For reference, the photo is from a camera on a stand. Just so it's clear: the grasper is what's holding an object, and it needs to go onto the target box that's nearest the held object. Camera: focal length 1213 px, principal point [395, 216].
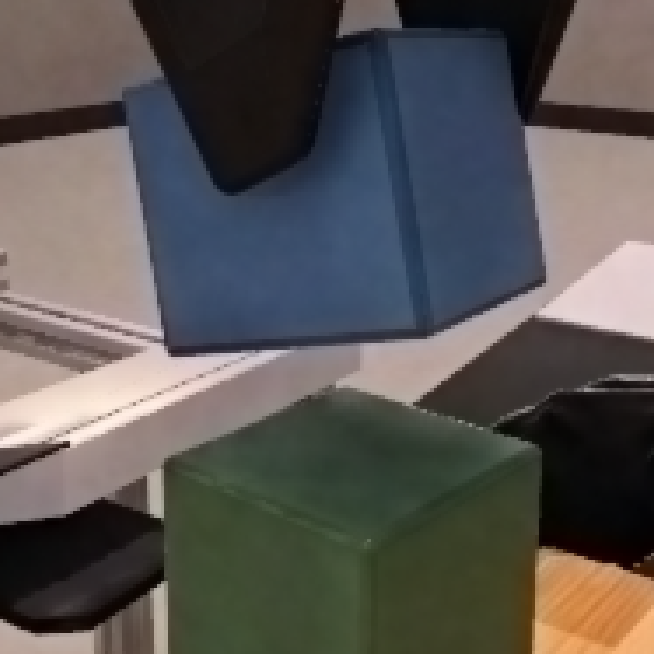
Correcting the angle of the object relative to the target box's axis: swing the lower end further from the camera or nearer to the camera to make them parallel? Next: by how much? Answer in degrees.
10° further
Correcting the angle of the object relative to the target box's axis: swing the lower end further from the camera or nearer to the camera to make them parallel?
Further
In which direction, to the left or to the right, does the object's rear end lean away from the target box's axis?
Left
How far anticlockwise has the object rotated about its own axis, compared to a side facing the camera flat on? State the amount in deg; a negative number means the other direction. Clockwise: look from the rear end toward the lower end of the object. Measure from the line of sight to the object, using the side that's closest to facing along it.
-32
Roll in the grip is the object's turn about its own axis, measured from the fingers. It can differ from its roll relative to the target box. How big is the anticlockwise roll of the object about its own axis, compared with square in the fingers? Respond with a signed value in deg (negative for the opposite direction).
+16
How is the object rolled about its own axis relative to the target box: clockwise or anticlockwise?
Anticlockwise
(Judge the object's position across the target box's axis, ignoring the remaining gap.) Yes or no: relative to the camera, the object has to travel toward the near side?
Yes
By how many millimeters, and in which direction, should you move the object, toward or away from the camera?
1 mm toward the camera
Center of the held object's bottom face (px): [364, 321]
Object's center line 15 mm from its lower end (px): [340, 178]
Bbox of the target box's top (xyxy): [160, 381, 546, 543]
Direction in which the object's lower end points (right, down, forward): [0.16, 0.99, 0.05]
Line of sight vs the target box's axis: 66°
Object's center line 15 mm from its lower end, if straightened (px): [365, 178]
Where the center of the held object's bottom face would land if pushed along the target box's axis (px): [363, 444]
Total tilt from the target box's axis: 14°
